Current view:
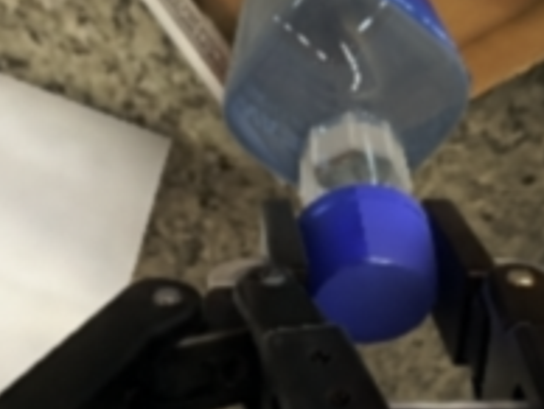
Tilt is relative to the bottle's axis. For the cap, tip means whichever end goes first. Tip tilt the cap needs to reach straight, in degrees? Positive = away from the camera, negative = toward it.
+9°

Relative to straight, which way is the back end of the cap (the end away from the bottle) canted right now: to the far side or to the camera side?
Far side

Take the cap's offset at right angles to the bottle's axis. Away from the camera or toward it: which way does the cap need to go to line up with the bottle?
toward

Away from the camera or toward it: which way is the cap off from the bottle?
away

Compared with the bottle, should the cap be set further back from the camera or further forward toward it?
Further forward

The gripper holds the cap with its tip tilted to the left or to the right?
The tip is tilted to the left.
